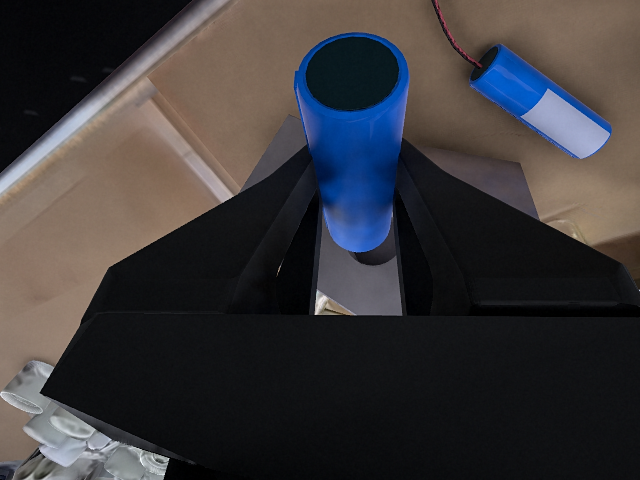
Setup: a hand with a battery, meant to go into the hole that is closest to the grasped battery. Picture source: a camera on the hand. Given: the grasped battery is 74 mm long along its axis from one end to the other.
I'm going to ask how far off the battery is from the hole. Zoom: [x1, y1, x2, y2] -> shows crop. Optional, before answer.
[140, 0, 450, 310]
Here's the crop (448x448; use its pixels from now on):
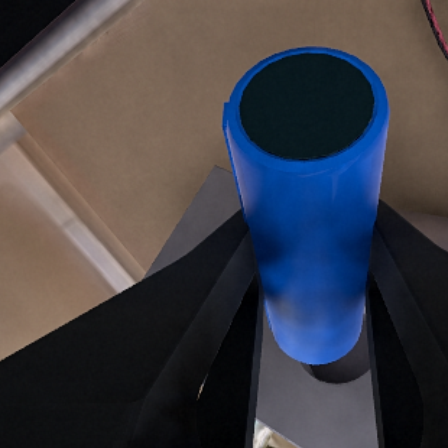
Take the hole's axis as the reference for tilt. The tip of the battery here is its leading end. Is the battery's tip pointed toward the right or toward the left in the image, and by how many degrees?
Toward the left, 12°
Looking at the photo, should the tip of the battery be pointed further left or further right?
It should be pointed further right.
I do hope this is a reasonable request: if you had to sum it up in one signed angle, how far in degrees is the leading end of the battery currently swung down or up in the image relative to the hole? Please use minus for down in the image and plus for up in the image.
-6°
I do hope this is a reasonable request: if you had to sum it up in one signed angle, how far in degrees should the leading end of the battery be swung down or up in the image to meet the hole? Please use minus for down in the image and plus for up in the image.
+6°
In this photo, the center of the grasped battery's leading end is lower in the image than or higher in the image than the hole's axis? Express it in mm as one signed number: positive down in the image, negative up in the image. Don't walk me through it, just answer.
+4.8
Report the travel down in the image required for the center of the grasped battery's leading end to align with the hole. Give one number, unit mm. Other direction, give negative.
-4.8
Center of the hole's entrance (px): (336, 341)
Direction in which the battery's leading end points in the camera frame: [0.11, 0.36, 0.93]
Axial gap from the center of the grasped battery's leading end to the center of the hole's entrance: 33.1 mm
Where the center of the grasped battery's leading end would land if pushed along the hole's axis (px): (340, 356)
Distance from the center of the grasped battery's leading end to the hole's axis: 4.9 mm
